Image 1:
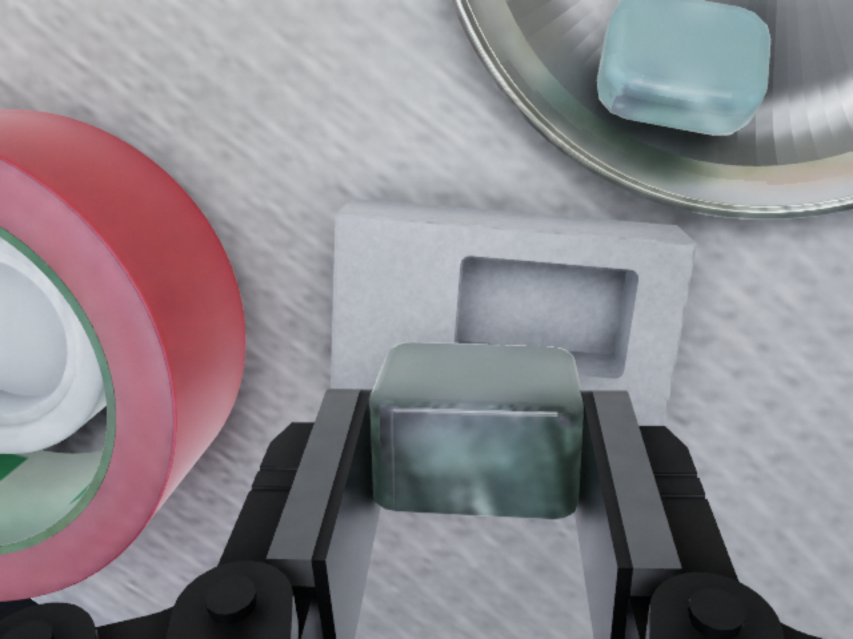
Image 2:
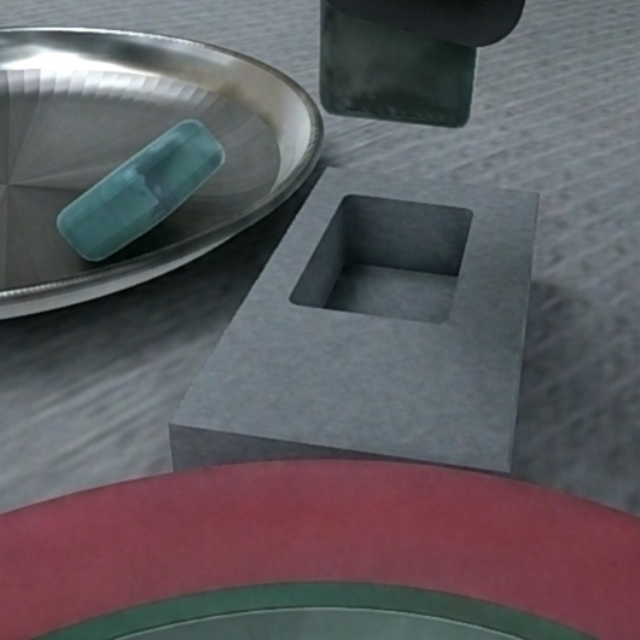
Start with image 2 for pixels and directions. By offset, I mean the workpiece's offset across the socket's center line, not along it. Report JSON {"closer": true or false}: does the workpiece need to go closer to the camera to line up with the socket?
{"closer": false}

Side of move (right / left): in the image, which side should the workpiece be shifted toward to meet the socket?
Left

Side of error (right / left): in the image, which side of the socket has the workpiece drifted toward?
Right

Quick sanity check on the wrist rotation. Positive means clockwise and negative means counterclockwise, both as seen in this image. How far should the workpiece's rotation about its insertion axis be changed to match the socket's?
4°

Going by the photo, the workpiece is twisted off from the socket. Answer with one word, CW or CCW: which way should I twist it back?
CW

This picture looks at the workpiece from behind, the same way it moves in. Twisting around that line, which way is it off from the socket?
Counterclockwise.
